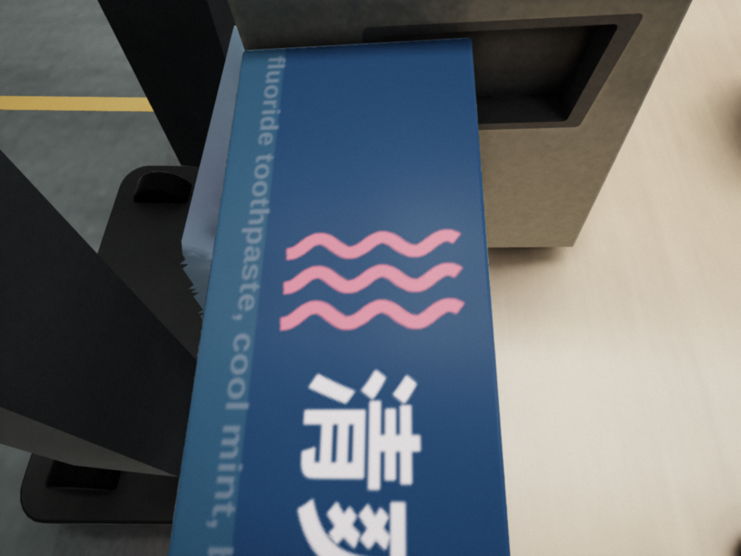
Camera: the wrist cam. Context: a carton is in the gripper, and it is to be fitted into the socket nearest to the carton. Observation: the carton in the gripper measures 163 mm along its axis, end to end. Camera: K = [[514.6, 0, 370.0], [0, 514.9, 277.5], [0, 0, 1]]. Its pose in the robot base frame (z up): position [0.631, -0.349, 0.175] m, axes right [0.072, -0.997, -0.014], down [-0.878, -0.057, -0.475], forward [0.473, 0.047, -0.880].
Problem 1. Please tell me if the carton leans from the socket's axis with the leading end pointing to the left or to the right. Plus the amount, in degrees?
left, 1°
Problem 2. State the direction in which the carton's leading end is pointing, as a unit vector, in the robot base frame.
[1.00, 0.05, 0.09]
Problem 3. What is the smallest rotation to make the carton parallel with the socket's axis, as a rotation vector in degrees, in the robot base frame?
[0, 5, -1]
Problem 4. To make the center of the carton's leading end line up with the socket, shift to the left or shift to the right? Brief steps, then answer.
Leading end at (352,88), socket at (480,81)
Gap along the axis ≈ 3.3 mm
Pushed straight in, it lands at (353,78)
Its miss has a component of 127.5 px to the left
Scale that way ≈ 3.98 px/mm
Offset = 127.5 / 3.98 = 32.0 mm
Answer: right
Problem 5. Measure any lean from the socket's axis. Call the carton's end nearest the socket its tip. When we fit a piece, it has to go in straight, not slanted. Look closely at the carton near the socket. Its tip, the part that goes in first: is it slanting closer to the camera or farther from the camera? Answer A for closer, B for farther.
A
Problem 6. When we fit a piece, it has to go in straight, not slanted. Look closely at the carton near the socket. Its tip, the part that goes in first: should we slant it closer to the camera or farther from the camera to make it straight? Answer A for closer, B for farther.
B
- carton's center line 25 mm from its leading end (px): (348,171)
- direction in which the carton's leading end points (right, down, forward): [0.03, -0.92, 0.40]
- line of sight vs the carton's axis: 46°
